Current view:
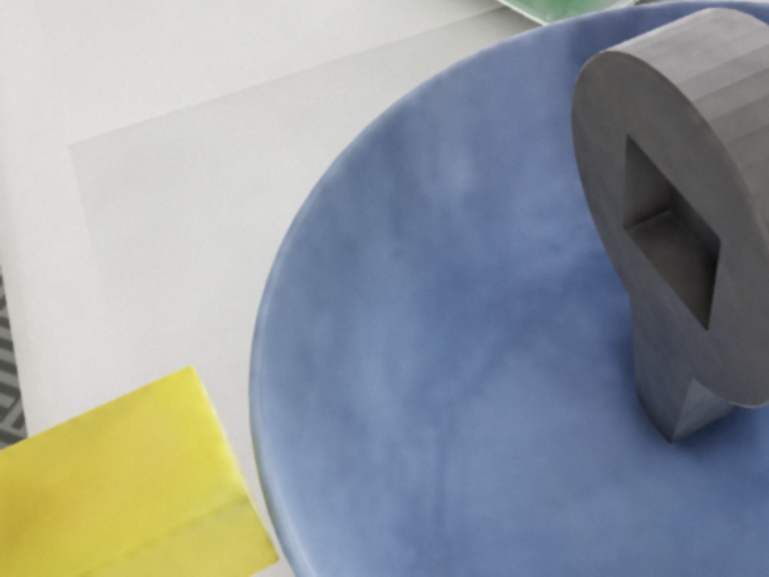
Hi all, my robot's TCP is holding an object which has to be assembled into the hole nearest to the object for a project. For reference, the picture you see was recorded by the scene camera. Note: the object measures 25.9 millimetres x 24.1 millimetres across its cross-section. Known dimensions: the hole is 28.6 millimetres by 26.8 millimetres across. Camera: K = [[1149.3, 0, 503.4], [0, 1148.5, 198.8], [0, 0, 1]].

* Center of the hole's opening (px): (667,233)
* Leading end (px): (237,463)
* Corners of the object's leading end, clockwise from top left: (191,361), (228,434), (282,562), (247,496)
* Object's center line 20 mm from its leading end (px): (114,521)
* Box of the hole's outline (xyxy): [622, 131, 721, 333]
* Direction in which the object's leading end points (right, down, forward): [0.88, -0.39, 0.26]
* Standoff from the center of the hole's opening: 83.0 mm
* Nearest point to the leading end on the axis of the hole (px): (227,441)
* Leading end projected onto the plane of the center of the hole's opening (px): (676,251)

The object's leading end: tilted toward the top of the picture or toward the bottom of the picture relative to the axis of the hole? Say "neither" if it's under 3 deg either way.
neither

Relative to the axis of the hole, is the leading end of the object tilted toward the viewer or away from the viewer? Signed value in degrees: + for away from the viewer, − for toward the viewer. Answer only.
-1

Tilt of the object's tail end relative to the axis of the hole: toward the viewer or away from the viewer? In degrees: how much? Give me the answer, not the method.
1 deg away
